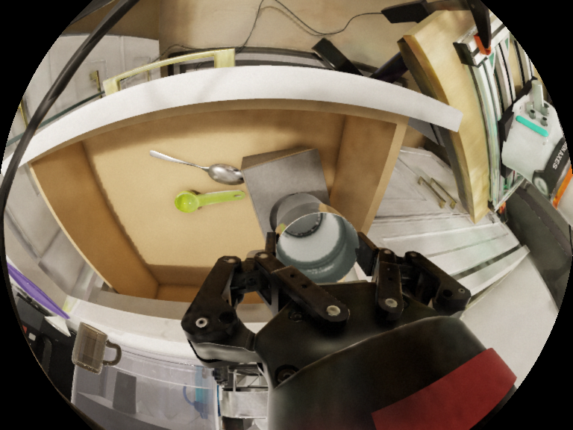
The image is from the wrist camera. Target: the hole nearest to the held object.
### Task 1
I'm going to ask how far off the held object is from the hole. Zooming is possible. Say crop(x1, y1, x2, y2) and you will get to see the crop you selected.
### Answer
crop(240, 160, 400, 320)
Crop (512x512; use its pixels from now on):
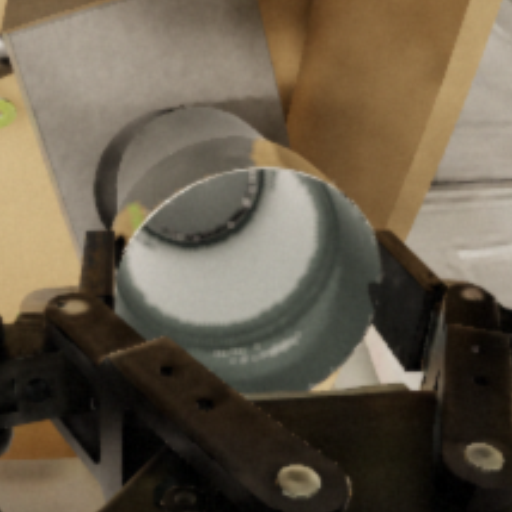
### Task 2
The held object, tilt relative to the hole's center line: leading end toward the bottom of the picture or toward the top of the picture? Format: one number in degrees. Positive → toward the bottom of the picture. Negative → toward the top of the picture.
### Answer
-2
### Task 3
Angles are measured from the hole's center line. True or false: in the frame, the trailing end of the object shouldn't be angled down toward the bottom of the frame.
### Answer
True
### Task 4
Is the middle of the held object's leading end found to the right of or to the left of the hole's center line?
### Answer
right
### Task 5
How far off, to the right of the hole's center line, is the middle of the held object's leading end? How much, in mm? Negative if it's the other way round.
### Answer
7
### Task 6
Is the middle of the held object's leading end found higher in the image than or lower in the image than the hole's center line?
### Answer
higher
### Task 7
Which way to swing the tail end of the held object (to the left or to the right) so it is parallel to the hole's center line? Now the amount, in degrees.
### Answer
right, 13°
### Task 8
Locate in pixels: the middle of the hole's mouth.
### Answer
[169, 184]
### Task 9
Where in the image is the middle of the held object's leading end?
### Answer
[193, 178]
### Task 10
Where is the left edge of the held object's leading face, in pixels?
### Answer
[125, 179]
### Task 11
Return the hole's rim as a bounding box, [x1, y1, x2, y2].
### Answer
[93, 108, 240, 256]
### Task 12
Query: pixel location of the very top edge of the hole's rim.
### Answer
[170, 108]
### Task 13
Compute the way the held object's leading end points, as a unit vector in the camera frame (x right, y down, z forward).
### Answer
[-0.08, -0.30, 0.95]
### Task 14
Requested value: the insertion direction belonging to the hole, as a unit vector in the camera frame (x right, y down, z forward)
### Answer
[-0.30, -0.25, 0.92]
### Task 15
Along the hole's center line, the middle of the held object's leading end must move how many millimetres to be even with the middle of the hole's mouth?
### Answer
7 mm
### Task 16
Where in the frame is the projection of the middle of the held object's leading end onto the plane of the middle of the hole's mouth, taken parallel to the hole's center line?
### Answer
[187, 174]
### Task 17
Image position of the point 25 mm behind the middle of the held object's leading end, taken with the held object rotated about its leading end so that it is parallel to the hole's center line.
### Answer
[219, 196]
